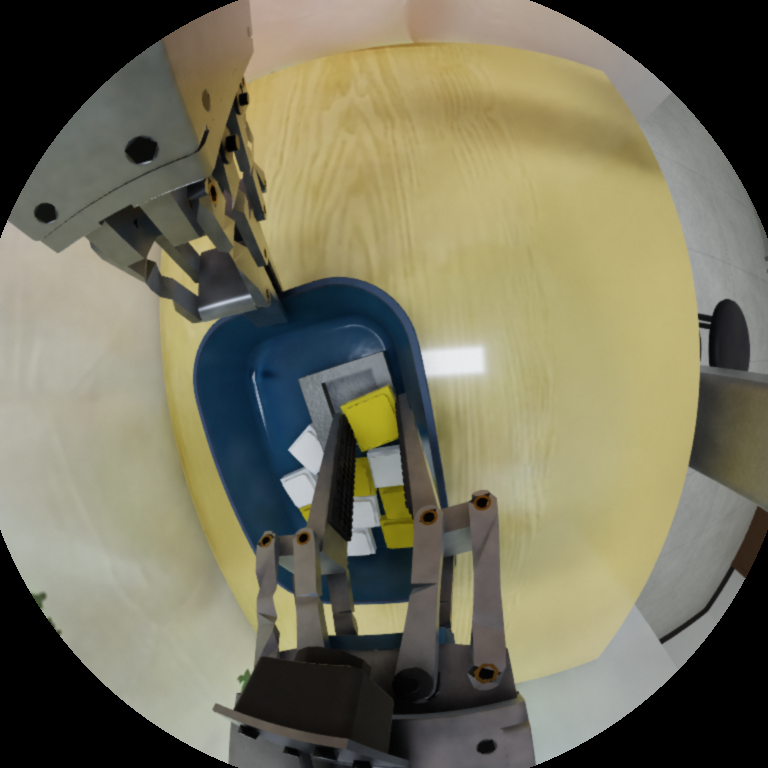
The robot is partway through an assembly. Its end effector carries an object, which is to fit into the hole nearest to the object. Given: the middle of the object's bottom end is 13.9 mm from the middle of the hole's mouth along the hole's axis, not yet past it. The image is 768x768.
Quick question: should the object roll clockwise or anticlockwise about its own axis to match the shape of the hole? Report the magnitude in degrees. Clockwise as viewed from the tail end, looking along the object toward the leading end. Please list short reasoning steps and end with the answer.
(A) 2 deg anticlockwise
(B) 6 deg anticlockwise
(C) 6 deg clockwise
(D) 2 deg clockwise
Across its leading end, its midline runs from (366, 394) to (386, 438)
Matched to the hole, that would run from (368, 393) to (383, 439)
So it's rolled about 6° anticlockwise
Answer: C

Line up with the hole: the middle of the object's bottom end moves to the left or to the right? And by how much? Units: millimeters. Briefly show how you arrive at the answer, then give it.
Leading end at (376, 416), hole at (353, 401)
Gap along the axis ≈ 13.9 mm
Pushed straight in, it lands at (379, 411)
Its miss has a component of 25.5 px to the right
Scale that way ≈ 1.47 px/mm
Offset = 25.5 / 1.47 = 17.3 mm
Answer: 17.3 mm left

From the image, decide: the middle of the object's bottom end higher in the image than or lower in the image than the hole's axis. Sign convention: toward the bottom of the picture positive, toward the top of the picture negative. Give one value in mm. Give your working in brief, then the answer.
Leading end at (376, 416), hole at (353, 401)
Gap along the axis ≈ 13.9 mm
Pushed straight in, it lands at (379, 411)
Its miss has a component of 9.5 px toward the bottom of the picture
Scale that way ≈ 1.45 px/mm
Offset = 9.5 / 1.45 = 6.6 mm
Answer: 6.6

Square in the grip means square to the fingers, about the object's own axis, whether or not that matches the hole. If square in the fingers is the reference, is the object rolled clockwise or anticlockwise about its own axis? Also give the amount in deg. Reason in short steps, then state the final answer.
Across its leading end, its midline runs from (366, 394) to (386, 438)
Square in the fingers, that would run from (368, 393) to (384, 439)
So it's rolled about 6° anticlockwise
Answer: 6 deg anticlockwise
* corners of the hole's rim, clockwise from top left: (321, 383), (370, 367), (387, 419), (337, 433)
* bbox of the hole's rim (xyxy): [321, 367, 387, 433]
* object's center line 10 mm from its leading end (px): (374, 421)
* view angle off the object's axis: 16 deg
